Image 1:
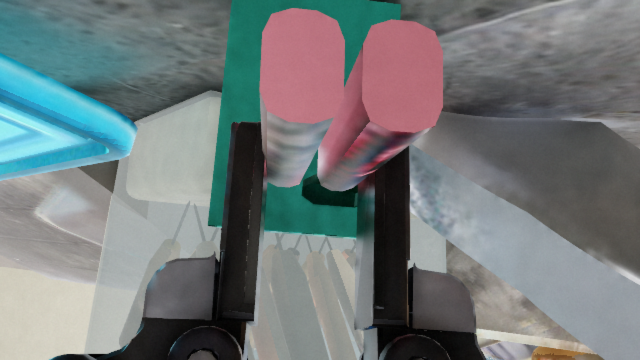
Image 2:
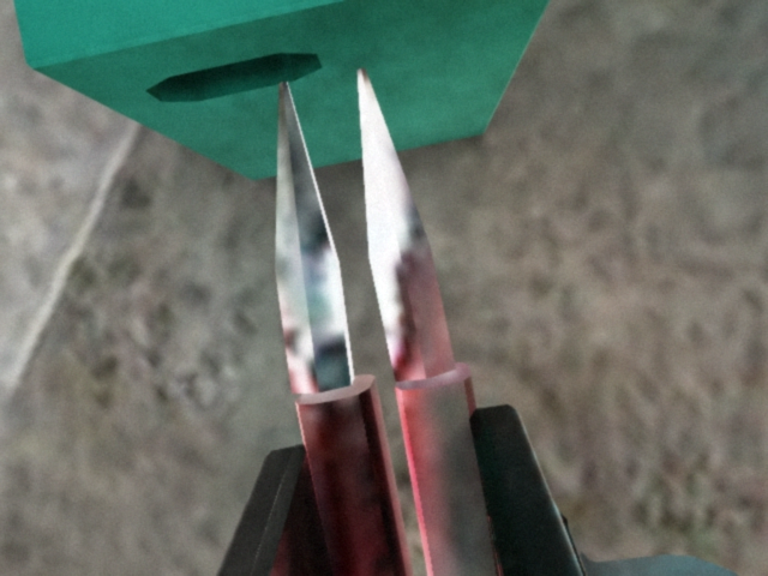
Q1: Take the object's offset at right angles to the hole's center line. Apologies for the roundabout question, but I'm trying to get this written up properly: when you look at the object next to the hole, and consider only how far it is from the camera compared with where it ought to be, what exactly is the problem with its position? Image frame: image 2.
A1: It's too far from the camera
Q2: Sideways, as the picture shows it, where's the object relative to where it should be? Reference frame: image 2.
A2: Too far right
